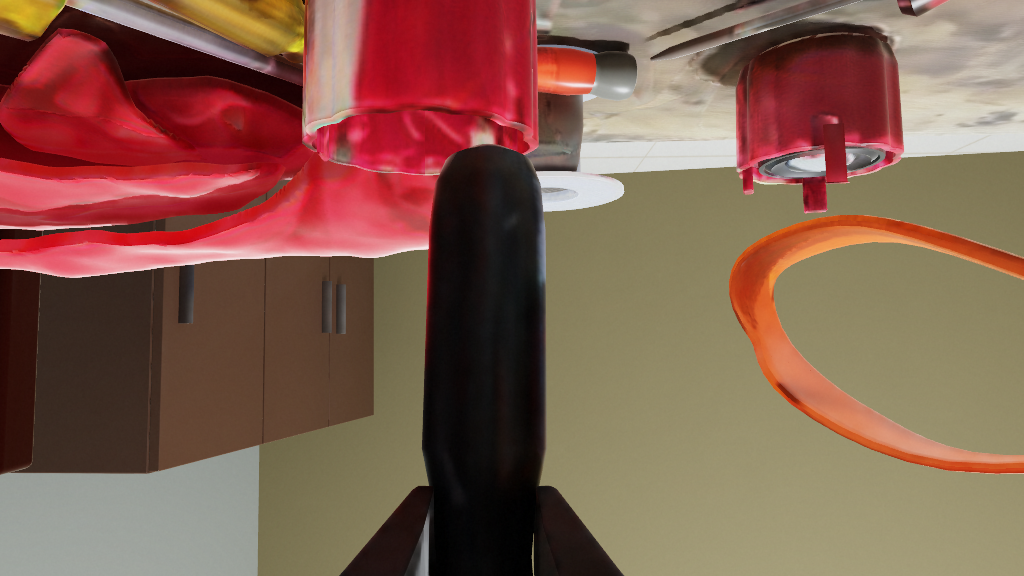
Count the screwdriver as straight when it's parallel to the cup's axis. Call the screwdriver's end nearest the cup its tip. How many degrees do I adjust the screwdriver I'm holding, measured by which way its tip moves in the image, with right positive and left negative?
-1.9°
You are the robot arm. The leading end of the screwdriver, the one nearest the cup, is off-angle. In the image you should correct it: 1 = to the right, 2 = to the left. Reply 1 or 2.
2
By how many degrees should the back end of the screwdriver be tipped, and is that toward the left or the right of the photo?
1.9°, toward the right.
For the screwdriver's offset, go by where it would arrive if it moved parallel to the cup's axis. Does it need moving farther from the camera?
Yes.
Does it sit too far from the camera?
No.
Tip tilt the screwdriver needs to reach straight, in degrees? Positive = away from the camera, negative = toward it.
-11.2°
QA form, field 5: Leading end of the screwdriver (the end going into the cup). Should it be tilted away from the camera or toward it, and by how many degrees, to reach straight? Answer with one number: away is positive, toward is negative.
-11.2°
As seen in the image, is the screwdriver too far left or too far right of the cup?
Too far right
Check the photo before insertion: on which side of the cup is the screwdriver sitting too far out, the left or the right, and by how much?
The right, 13 mm
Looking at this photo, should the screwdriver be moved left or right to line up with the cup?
It should be moved left.
